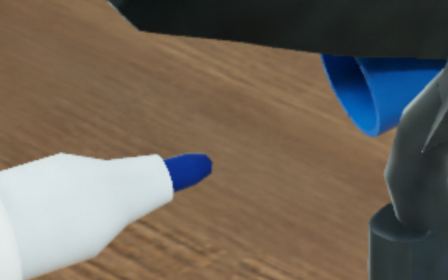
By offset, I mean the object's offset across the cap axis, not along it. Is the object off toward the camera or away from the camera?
toward the camera
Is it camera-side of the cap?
Yes.
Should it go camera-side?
No.
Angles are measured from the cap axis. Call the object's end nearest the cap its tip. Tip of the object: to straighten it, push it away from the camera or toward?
Toward
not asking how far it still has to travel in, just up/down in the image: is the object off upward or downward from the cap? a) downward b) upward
a
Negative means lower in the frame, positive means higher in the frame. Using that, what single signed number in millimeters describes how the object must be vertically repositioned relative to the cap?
+1.8 mm
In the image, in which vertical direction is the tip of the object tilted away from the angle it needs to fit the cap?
Down
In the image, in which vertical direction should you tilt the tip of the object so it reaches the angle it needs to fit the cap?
Up
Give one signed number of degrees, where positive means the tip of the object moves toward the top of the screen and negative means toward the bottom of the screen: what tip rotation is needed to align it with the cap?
7
